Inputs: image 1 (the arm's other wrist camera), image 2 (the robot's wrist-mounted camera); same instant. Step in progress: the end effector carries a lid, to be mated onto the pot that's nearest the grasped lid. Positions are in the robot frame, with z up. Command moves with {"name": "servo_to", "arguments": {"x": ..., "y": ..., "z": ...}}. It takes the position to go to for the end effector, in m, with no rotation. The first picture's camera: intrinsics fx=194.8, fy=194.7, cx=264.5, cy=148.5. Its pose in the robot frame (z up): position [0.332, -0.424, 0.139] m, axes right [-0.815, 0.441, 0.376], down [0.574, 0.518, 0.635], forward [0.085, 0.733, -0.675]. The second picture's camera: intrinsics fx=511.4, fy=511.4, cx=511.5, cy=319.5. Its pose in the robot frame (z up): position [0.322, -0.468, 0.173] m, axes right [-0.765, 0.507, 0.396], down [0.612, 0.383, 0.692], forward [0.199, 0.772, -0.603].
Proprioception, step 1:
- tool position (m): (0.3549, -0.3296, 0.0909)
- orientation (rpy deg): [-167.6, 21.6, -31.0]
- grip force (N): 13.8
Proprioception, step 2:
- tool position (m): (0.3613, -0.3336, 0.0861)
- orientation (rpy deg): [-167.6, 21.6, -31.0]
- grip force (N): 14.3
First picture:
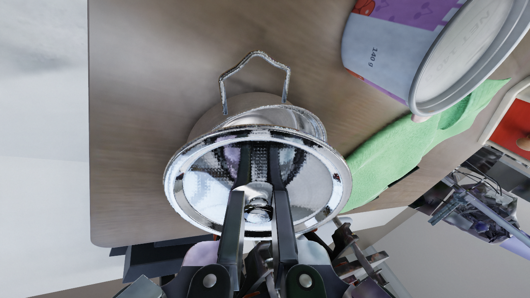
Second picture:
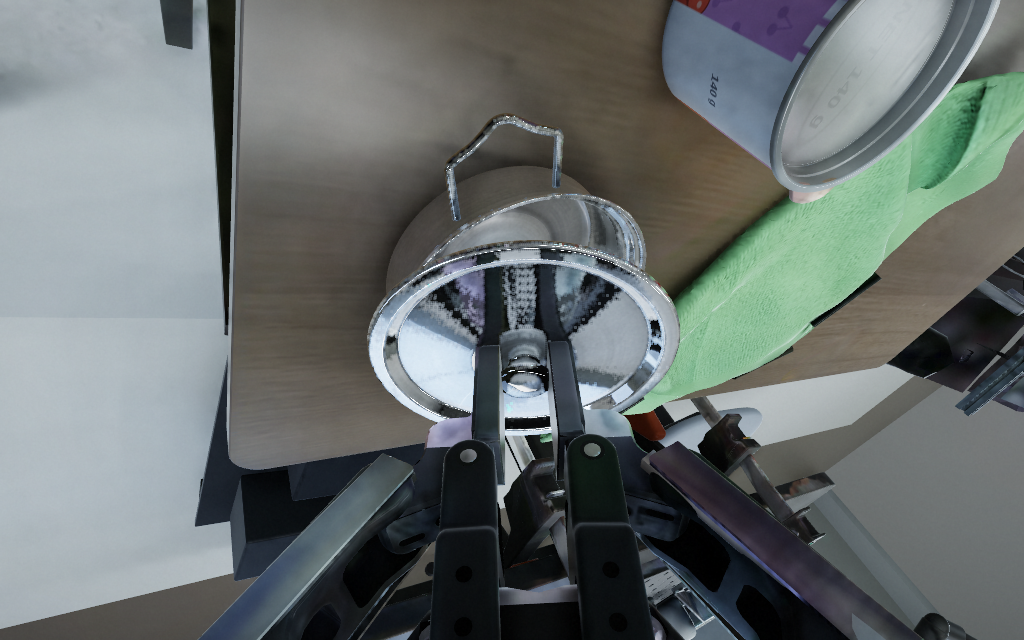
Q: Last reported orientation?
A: [-167.6, 21.6, -31.0]
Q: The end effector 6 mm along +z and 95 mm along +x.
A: {"name": "servo_to", "arguments": {"x": 0.4563, "y": -0.3336, "z": 0.0921}}
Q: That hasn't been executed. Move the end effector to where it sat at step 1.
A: {"name": "servo_to", "arguments": {"x": 0.3549, "y": -0.3296, "z": 0.0909}}
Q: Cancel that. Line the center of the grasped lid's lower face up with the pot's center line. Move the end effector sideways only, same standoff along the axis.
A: {"name": "servo_to", "arguments": {"x": 0.3561, "y": -0.3235, "z": 0.0861}}
